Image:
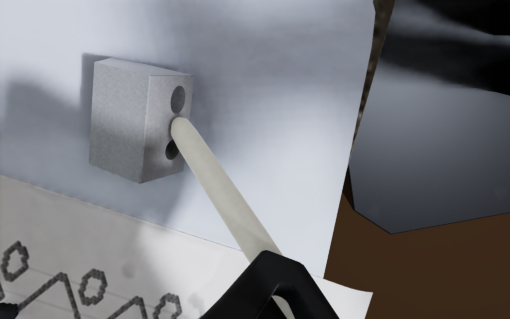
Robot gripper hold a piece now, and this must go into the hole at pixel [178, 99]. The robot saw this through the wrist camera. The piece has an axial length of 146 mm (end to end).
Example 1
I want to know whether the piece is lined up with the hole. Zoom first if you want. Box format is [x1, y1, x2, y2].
[130, 30, 290, 190]
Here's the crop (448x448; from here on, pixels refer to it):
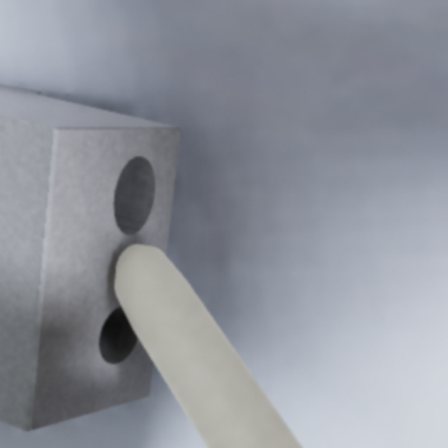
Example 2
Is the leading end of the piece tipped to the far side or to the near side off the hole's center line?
Far side
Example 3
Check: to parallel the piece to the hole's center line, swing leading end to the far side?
No
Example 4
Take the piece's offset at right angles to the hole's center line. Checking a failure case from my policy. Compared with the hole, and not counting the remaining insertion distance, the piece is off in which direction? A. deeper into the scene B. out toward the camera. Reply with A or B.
A
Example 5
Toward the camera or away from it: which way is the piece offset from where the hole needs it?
Away
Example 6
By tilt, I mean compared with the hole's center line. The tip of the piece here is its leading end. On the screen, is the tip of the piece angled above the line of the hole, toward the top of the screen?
Yes
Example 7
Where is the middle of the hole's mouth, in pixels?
(134, 195)
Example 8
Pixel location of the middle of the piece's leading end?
(131, 262)
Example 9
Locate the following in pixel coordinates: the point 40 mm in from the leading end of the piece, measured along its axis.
(233, 415)
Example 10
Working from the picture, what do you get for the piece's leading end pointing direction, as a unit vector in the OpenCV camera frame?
[-0.47, -0.59, 0.65]
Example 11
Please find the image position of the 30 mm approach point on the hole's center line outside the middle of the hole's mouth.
(288, 237)
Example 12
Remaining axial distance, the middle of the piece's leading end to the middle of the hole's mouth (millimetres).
2.1 mm
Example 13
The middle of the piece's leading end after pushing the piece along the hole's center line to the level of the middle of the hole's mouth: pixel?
(121, 259)
